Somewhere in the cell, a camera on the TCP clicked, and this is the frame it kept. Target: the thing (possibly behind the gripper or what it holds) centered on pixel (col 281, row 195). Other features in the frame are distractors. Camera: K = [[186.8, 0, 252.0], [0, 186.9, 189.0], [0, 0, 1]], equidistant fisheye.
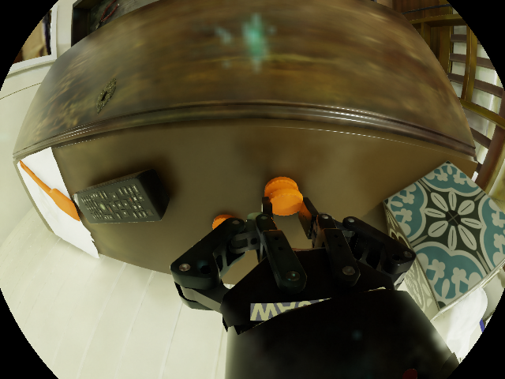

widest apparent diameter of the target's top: 34 px
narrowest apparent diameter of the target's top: 28 px

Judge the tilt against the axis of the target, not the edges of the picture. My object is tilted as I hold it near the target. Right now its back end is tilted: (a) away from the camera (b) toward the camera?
a
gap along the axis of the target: 5.2 mm
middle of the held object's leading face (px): (285, 199)
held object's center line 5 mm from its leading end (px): (285, 204)
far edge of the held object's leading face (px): (285, 210)
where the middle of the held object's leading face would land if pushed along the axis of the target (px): (284, 196)

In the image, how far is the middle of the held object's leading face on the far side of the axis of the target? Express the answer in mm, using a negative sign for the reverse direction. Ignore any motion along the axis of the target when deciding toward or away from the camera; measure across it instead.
+1.7

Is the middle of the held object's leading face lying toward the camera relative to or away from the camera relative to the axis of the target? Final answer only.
away
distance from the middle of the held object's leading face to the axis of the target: 3.3 mm
